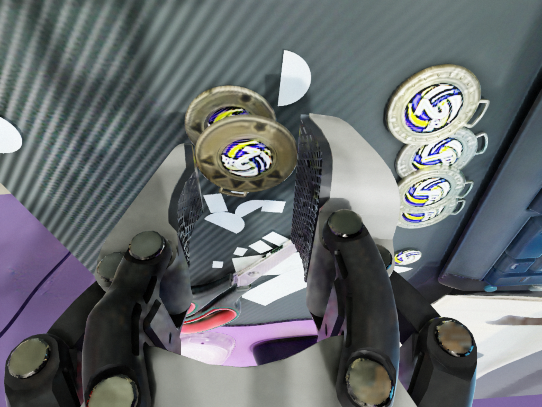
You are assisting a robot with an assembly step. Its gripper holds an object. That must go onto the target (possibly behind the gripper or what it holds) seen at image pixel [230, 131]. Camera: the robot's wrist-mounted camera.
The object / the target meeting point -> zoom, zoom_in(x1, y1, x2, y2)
zoom_in(140, 20, 360, 240)
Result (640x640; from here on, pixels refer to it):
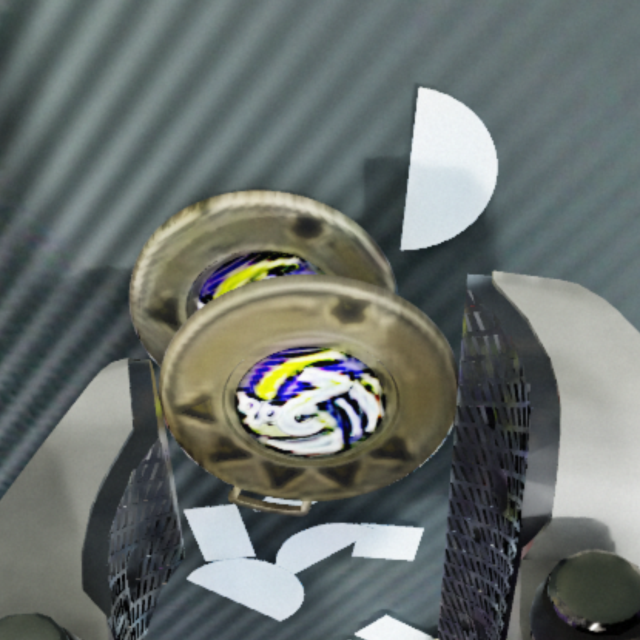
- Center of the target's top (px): (261, 324)
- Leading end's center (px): (307, 403)
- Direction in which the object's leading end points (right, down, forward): [-0.05, -0.78, 0.63]
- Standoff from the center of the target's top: 0.0191 m
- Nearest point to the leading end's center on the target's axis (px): (258, 420)
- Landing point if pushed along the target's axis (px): (306, 308)
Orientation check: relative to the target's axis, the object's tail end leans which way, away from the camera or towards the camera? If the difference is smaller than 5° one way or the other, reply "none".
none
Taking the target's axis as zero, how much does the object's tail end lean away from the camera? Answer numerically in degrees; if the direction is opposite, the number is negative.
0
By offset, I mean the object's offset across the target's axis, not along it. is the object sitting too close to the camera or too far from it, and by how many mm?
too close to the camera, 3.2 mm
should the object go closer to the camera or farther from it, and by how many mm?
farther from the camera, 3.2 mm
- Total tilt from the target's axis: 0°
